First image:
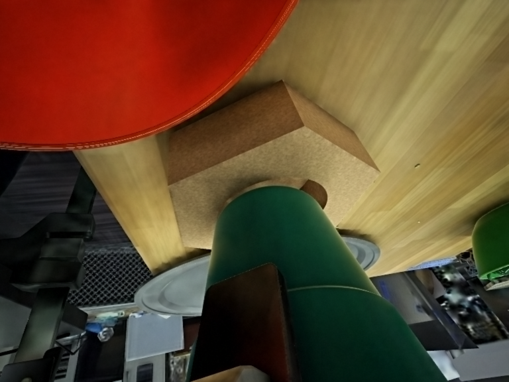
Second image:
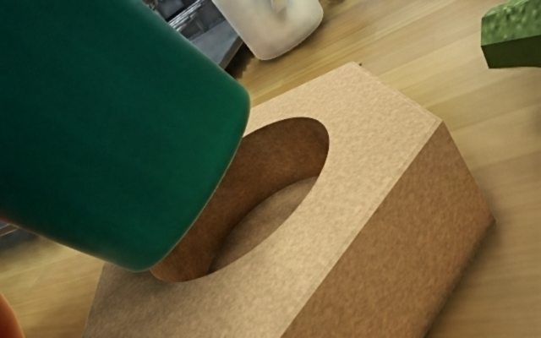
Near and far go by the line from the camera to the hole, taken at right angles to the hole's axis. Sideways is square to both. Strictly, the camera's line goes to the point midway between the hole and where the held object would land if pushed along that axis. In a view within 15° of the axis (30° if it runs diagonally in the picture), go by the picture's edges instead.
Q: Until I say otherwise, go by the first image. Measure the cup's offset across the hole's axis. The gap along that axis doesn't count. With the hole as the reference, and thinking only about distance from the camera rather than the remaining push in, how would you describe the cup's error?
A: Closer to the camera than the target
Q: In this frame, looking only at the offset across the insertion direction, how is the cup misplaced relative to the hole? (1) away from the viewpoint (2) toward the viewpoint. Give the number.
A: 2
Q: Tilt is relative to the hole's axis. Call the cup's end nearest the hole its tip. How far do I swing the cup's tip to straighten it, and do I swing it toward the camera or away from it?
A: 19°, toward the camera
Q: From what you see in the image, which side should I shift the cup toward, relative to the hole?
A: The right
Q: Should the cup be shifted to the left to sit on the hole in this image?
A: No
